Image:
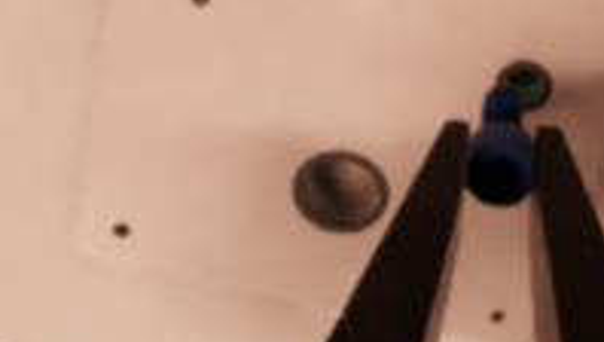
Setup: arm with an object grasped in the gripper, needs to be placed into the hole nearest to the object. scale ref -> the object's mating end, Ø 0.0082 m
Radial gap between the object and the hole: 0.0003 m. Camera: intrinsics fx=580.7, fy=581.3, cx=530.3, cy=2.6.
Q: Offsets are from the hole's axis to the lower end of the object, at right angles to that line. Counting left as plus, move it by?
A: -4.8 mm

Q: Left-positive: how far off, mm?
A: 4.8 mm

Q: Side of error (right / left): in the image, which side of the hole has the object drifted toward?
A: Left

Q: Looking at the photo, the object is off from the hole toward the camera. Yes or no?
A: No

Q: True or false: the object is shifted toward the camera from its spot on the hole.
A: False

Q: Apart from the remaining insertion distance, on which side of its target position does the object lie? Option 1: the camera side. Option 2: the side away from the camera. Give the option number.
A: 2
